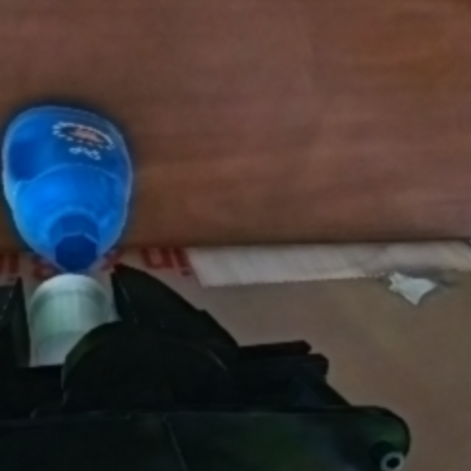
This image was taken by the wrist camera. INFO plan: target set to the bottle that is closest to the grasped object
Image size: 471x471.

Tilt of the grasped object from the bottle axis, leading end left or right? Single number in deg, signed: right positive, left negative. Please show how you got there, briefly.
Leading end at [70, 306]
10 mm back along its center line: [71, 326]
If it were straight, that would be at [71, 328]
The difference has a component of 0.2 px right
At about 3.33 px/mm, that's 0.2 / 3.33 = 0.1 mm
Its back end leans asin(0.1 / 10) = 1° that way, so its leading end points left
So: -1

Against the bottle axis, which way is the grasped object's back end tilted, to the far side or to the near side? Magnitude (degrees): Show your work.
Leading end at [70, 306]
10 mm back along its center line: [71, 326]
If it were straight, that would be at [71, 328]
The difference has a component of 2.2 px to the near side
At about 2.33 px/mm, that's 2.2 / 2.33 = 0.9 mm
Its back end leans asin(0.9 / 10) = 5° that way, so its leading end points to the far side
So: near side, 5°
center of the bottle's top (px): [76, 253]
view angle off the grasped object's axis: 38°
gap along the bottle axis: 31.7 mm
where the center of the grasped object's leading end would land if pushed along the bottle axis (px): [66, 250]
